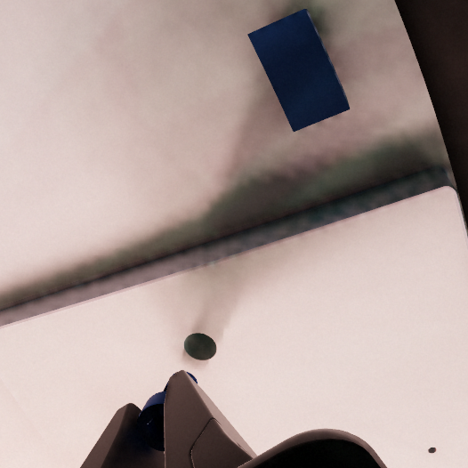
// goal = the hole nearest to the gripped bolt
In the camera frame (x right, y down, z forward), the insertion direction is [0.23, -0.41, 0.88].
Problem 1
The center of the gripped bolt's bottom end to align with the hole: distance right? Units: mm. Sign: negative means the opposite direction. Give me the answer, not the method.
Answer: +0.7

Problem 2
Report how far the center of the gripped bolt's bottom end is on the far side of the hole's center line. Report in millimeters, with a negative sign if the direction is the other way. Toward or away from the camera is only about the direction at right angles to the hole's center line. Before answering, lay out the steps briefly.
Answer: Leading end at x=183, y=384, hole at x=200, y=347
Gap along the axis ≈ 5.8 mm
Pushed straight in, it lands at x=188, y=371
Its miss has a component of 26.8 px away from the camera
Scale that way ≈ 2.74 px/mm
Offset = 26.8 / 2.74 = 9.8 mm
Final answer: +9.8

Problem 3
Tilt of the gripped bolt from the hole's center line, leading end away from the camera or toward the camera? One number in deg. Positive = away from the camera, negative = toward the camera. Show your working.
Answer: If it were straight, the gripped bolt would be seen about 43° from end-on
It's seen about 23° from end-on
Its tail end leans 43 - 23 = 20° toward the camera, so its leading end points away from the camera
Final answer: +20
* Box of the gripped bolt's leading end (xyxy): [168, 370, 197, 397]
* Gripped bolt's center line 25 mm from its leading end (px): x=166, y=422
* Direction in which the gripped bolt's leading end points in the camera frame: [0.15, -0.10, 0.98]
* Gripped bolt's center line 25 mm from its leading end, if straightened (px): x=158, y=448
